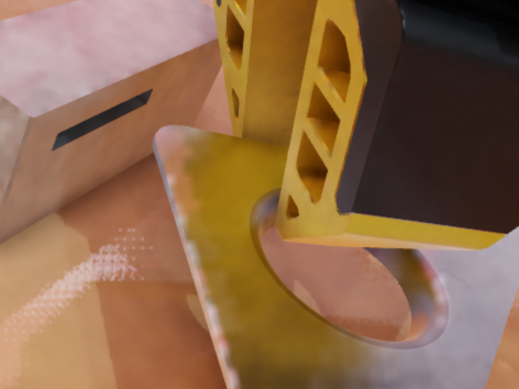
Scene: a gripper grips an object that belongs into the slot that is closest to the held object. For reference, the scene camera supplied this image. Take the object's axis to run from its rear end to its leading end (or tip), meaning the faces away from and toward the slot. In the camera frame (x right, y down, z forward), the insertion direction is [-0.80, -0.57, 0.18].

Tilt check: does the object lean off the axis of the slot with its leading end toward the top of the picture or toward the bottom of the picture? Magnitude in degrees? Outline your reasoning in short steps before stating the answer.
Leading end at (160, 130)
50 mm back along its center line: (359, 270)
If it were straight, that would be at (359, 270)
The difference has a component of 0.5 px toward the bottom of the picture
At about 5.07 px/mm, that's 0.5 / 5.07 = 0.1 mm
Its rear end leans asin(0.1 / 50) = 0° that way
=> 0°

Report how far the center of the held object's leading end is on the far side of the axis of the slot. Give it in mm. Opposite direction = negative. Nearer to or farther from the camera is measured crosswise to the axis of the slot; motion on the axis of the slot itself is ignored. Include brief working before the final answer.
Leading end at (160, 130), slot at (106, 117)
Gap along the axis ≈ 11.3 mm
Pushed straight in, it lands at (117, 101)
Its miss has a component of 0.5 px to the far side
Scale that way ≈ 1.73 px/mm
Offset = 0.5 / 1.73 = 0.3 mm
=> 0.3

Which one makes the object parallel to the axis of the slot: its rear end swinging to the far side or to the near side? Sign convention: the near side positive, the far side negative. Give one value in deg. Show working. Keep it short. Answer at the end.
If it were straight, the object would be seen about 73° from end-on
It's seen about 73° from end-on
Its rear end leans 73 - 73 = 0°
=> 0
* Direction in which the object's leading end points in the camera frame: [-0.80, -0.58, 0.18]
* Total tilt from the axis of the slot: 0°
